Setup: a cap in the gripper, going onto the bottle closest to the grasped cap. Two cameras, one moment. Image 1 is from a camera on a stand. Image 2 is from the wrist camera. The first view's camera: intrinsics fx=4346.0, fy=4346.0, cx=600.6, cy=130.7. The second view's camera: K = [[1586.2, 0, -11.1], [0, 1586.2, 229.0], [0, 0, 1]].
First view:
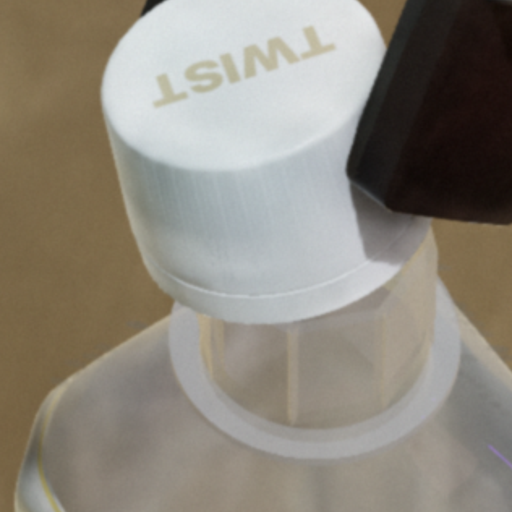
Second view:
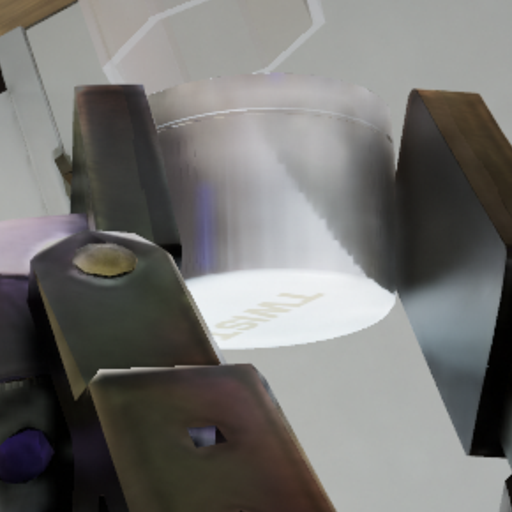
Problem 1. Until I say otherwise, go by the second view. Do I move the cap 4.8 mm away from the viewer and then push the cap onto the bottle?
Not yet. That move goes the wrong way. Swing the cap's tail end 15° to the right, pivoting on its leading end. Shift the cap 4.8 mm toward the viewer. Then guide it straight on.
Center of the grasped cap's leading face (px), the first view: [287, 212]
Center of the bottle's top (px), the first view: [314, 233]
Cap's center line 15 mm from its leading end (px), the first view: [256, 111]
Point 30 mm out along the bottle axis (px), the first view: [315, 64]
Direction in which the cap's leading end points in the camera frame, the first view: [0.16, 0.71, 0.69]
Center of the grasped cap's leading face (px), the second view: [245, 131]
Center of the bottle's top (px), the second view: [216, 44]
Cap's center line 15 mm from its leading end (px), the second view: [254, 257]
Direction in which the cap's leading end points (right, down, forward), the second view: [-0.01, -0.94, 0.33]
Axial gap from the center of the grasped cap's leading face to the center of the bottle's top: 9.2 mm
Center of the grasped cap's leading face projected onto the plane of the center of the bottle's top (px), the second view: [219, 62]
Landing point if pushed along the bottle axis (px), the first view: [287, 262]
